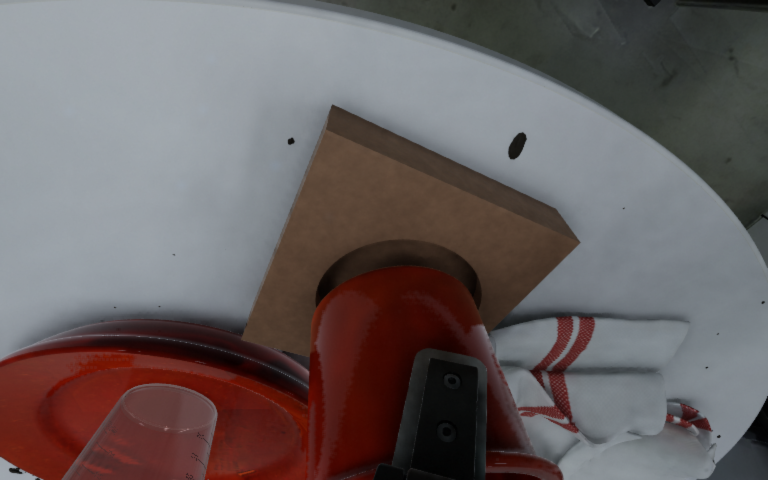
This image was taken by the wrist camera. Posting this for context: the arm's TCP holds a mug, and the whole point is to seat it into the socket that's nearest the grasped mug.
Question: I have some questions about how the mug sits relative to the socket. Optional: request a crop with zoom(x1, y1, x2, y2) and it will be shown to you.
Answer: zoom(230, 140, 530, 440)
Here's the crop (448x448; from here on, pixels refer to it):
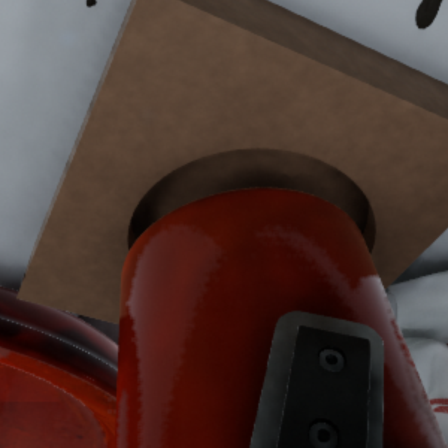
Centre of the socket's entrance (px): (251, 246)
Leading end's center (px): (243, 265)
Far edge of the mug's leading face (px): (247, 326)
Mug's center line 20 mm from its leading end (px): (253, 319)
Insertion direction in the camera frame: [-0.03, -0.61, 0.79]
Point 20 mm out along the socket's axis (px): (255, 294)
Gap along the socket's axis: 7 mm
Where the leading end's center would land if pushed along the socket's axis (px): (242, 249)

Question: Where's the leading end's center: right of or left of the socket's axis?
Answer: Left

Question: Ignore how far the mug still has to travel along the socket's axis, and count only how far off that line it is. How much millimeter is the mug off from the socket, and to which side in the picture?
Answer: 3 mm to the left

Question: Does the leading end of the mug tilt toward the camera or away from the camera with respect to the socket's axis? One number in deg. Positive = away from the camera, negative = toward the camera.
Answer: -5

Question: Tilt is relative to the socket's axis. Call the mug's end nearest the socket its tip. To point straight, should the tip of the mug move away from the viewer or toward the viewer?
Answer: away

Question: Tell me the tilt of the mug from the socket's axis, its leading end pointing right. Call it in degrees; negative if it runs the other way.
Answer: -5

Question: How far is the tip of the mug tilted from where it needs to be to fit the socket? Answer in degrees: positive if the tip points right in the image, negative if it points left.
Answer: -5°

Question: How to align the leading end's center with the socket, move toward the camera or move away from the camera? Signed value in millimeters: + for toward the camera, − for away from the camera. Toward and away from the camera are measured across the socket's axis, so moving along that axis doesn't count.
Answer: 1

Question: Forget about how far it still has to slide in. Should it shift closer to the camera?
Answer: Yes
